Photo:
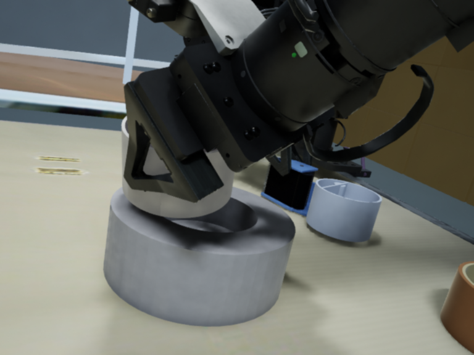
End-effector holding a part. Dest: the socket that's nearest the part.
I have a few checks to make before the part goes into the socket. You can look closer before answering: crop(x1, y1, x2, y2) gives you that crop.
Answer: crop(80, 80, 350, 350)
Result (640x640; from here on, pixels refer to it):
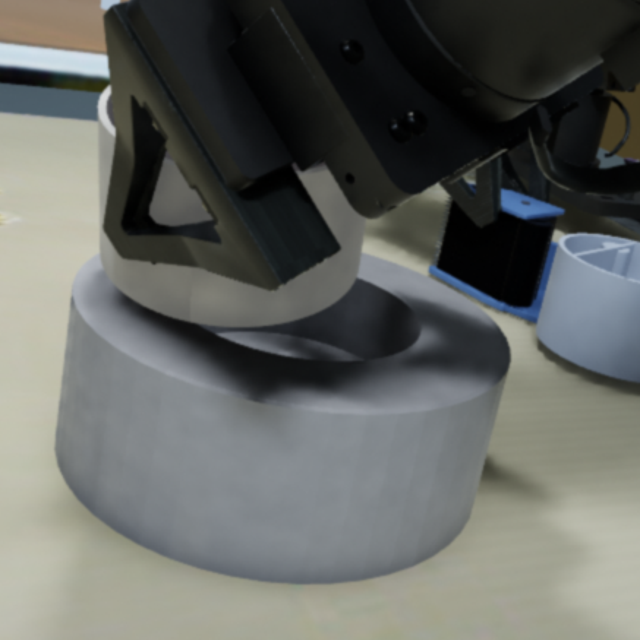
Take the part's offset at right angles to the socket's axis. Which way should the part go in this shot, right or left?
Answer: It should go right.
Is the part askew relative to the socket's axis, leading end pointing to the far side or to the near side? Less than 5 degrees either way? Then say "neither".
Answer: Far side
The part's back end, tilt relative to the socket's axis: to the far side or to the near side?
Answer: Near side
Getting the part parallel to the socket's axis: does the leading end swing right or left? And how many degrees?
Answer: 3.9 degrees left
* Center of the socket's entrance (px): (298, 304)
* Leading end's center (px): (232, 249)
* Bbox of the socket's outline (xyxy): [171, 258, 420, 361]
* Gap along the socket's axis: 1.51 cm
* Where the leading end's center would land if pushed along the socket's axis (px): (225, 294)
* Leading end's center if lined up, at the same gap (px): (306, 260)
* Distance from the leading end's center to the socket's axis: 2.34 cm
